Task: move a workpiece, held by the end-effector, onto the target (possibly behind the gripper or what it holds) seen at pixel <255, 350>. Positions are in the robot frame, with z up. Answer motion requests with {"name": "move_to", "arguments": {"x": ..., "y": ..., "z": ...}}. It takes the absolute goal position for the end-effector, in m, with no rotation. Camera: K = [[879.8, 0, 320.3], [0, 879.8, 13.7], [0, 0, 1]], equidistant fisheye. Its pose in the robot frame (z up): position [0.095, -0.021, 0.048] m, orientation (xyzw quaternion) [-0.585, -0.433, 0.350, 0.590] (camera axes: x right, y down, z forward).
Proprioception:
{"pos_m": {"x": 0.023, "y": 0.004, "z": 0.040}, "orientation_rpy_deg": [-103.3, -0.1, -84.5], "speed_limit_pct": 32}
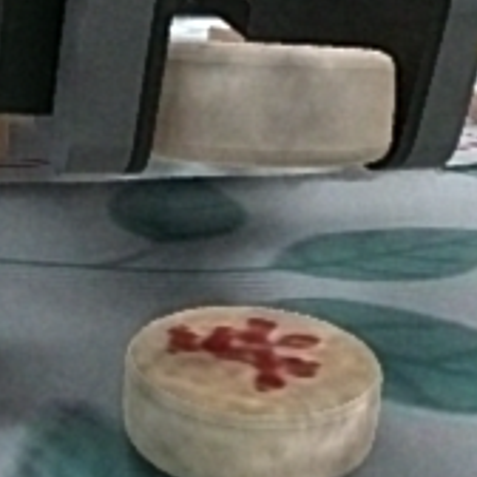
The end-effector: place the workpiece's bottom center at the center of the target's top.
{"name": "move_to", "arguments": {"x": 0.023, "y": 0.006, "z": 0.020}}
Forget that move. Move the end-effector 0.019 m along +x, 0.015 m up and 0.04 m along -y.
{"name": "move_to", "arguments": {"x": 0.042, "y": -0.036, "z": 0.055}}
